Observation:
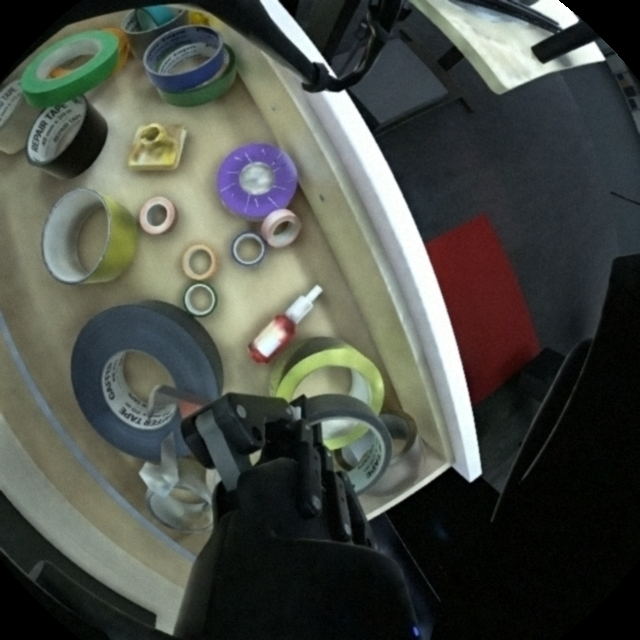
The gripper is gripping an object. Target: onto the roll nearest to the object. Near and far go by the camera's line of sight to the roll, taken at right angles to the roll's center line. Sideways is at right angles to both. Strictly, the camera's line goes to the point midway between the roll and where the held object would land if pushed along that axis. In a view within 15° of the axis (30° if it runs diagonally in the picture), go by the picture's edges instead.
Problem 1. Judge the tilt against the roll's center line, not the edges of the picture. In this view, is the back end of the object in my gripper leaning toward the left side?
Yes

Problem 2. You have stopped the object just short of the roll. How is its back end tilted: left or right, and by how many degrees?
Left, 4°

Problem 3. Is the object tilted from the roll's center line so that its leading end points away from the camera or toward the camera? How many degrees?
Away, 3 degrees

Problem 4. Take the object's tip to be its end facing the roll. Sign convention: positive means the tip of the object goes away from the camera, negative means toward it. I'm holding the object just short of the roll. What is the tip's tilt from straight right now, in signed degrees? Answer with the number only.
3

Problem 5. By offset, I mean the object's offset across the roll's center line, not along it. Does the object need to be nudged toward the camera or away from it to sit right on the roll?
Toward it

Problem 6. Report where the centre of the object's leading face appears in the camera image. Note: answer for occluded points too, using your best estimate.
(327, 444)

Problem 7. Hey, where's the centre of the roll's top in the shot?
(331, 404)

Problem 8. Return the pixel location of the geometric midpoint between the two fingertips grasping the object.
(301, 411)

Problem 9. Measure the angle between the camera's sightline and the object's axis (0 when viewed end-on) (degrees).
36 degrees

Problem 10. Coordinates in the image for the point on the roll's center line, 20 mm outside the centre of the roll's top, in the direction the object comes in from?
(338, 414)

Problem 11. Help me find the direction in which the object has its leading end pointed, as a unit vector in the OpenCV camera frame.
[-0.15, -0.15, 0.98]

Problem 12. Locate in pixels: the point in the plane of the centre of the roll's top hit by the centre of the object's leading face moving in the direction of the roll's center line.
(315, 418)

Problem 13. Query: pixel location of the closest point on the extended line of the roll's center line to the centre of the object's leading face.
(346, 428)

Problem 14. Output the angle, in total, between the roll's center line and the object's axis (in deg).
5 degrees
